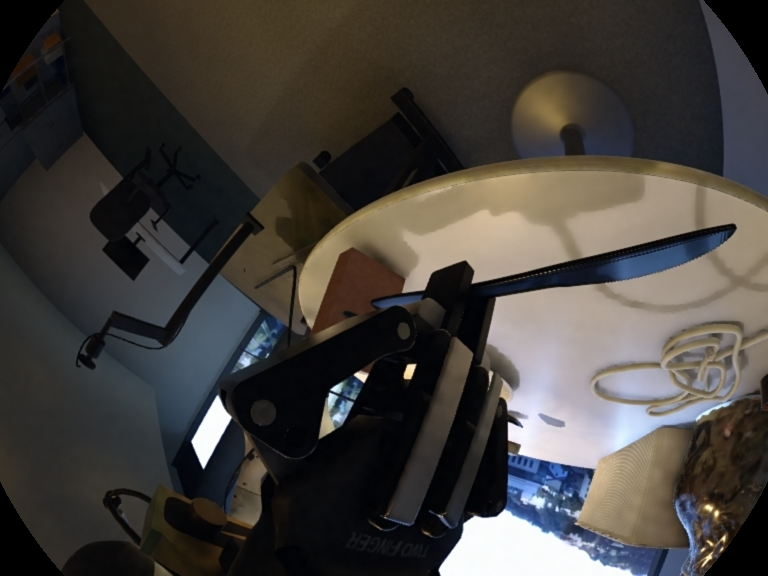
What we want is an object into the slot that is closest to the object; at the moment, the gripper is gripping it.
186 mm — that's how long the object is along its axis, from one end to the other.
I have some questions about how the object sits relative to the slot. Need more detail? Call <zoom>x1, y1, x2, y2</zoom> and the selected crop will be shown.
<zoom>320, 230, 430, 340</zoom>
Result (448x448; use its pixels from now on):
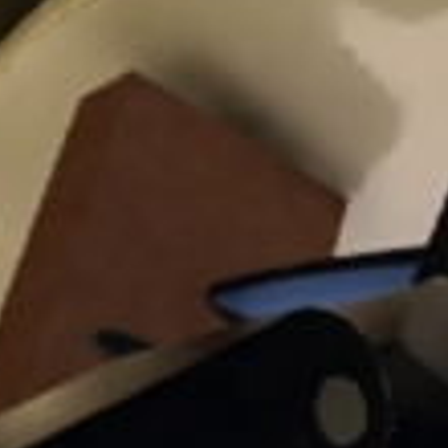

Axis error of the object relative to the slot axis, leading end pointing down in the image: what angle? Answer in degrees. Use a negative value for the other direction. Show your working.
Leading end at (231, 318)
30 mm back along its center line: (355, 297)
If it were straight, that would be at (354, 296)
The difference has a component of 1.3 px down in the image
At about 7.25 px/mm, that's 1.3 / 7.25 = 0.2 mm
Its back end leans asin(0.2 / 30) = 0° that way
=> 0

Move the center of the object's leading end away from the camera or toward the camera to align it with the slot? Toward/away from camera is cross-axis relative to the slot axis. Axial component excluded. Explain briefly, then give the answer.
Leading end at (231, 318), slot at (150, 364)
Gap along the axis ≈ 22.5 mm
Pushed straight in, it lands at (158, 330)
Its miss has a component of 12.2 px away from the camera
Scale that way ≈ 4.97 px/mm
Offset = 12.2 / 4.97 = 2.5 mm
=> toward

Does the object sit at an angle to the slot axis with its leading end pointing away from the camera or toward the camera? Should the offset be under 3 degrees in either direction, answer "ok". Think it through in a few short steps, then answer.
If it were straight, the object would be seen about 35° from end-on
It's seen about 35° from end-on
Its back end leans 35 - 35 = 0°
=> ok

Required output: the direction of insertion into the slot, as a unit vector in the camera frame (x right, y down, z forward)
[-0.58, 0.15, 0.80]

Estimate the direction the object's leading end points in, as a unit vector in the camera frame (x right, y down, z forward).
[-0.59, 0.15, 0.79]

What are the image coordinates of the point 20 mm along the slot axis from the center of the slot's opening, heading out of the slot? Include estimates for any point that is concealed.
(215, 356)
